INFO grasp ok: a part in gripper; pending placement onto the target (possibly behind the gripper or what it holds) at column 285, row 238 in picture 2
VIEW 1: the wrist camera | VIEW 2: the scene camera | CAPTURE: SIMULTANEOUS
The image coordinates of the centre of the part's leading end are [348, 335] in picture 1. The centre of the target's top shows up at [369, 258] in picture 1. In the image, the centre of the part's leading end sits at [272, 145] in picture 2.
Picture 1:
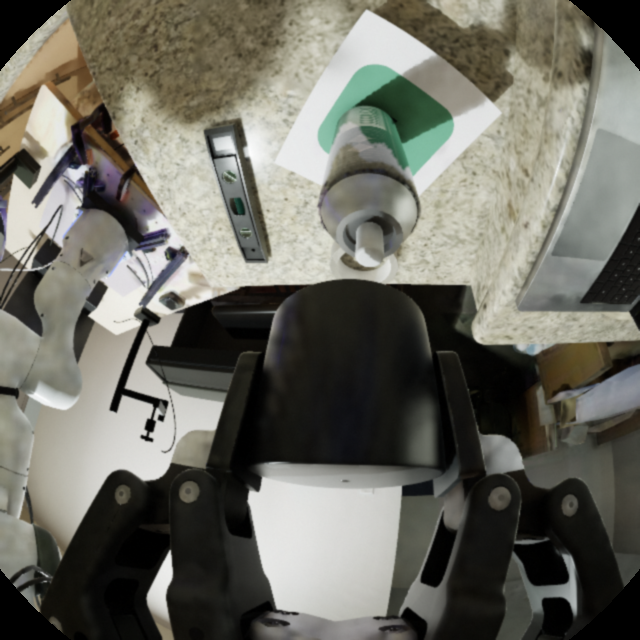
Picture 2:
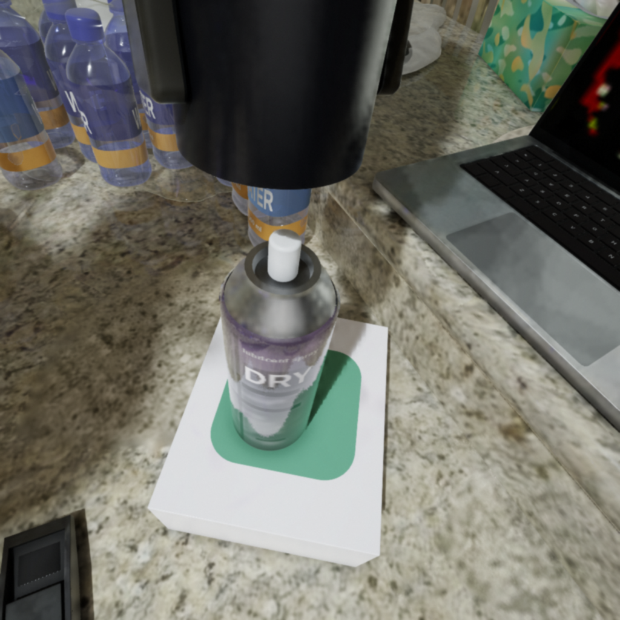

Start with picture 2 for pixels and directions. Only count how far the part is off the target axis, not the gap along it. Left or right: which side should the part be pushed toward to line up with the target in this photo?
right

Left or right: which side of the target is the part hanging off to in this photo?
left

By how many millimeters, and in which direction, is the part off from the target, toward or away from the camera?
3 mm toward the camera

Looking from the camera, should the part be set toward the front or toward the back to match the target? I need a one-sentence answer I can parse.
It should be set toward the back.

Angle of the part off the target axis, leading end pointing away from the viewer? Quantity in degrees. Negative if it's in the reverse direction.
-7

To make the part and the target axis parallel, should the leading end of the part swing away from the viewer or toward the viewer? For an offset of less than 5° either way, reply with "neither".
Away

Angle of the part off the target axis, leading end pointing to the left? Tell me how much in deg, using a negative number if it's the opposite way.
1

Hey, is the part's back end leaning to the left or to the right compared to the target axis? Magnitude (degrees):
1° right
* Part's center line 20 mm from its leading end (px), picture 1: [348, 389]
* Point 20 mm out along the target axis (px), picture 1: [369, 296]
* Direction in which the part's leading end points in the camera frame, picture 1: [0.06, -0.77, 0.63]
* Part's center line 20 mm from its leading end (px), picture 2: [276, 63]
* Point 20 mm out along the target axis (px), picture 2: [289, 191]
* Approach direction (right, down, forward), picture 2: [-0.11, 0.61, 0.78]
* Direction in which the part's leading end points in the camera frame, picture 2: [-0.12, 0.71, 0.70]
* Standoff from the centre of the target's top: 37 mm
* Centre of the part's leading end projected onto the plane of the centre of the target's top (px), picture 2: [268, 242]
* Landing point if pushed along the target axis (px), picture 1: [353, 258]

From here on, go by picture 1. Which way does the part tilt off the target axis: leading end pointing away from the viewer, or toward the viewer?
Away
